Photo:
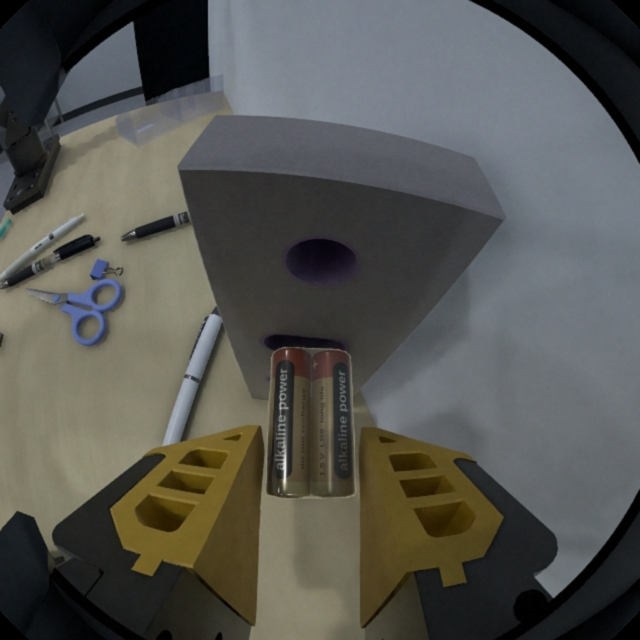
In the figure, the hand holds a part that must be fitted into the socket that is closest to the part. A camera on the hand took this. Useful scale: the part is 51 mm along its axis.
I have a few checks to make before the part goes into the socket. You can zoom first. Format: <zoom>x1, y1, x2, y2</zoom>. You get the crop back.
<zoom>220, 300, 450, 530</zoom>
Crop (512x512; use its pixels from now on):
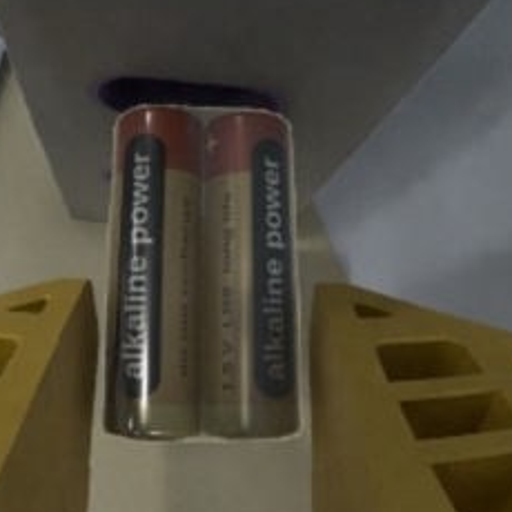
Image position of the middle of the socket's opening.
(188, 103)
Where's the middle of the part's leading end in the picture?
(205, 117)
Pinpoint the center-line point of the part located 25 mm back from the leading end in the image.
(204, 270)
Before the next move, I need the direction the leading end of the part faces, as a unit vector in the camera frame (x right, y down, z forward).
[0.00, -0.87, 0.49]
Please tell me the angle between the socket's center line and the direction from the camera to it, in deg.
67.0
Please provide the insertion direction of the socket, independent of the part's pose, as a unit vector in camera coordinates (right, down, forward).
[0.06, -0.88, 0.47]
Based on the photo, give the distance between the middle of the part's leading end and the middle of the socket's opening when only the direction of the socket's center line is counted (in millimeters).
3.8
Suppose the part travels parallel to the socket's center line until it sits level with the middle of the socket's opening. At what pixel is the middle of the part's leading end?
(206, 95)
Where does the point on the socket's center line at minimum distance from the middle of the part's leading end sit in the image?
(186, 123)
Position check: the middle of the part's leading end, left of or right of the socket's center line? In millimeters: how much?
3.0 mm right
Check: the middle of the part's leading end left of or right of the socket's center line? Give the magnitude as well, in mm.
3.0 mm right
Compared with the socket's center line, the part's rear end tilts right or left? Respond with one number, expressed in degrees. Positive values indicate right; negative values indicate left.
3.3
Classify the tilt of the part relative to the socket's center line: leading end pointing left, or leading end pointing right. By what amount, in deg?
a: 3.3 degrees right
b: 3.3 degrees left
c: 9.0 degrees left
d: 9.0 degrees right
b
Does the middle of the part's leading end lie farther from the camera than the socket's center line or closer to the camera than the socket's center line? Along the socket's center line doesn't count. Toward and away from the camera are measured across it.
closer
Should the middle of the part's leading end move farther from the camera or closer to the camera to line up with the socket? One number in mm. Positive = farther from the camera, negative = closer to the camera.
3.7
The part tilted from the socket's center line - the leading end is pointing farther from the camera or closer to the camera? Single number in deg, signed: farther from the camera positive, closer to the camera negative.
1.1
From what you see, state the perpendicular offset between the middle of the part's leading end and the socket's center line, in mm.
4.7
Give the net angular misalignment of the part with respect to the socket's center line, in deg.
3.5
